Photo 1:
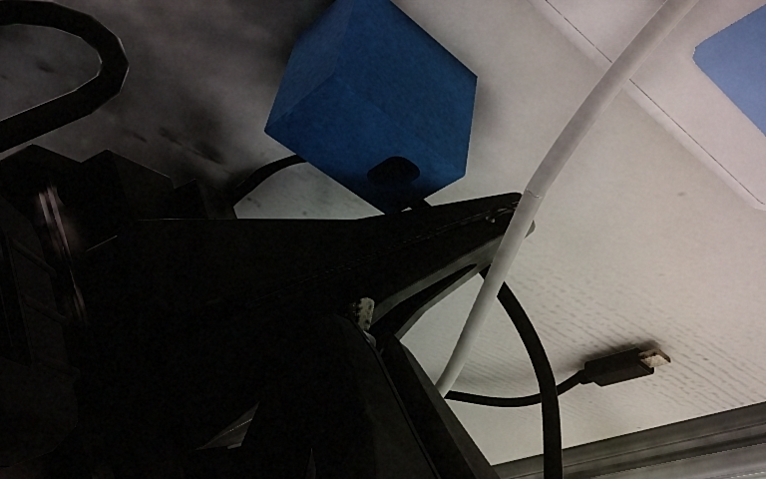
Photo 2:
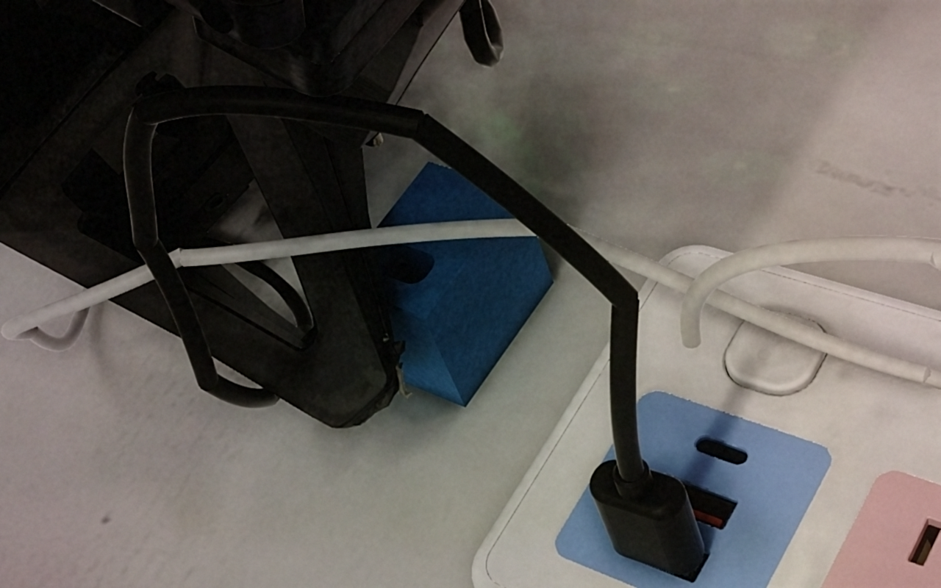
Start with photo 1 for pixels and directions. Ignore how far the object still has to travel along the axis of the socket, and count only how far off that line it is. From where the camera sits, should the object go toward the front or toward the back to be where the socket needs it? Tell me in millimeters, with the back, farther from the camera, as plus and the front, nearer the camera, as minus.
+2.1 mm

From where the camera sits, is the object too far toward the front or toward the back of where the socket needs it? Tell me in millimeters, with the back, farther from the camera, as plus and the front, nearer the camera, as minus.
-2.1 mm

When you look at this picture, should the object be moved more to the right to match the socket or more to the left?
right

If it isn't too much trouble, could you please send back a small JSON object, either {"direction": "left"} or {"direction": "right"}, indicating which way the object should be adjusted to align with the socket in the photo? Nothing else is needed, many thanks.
{"direction": "right"}
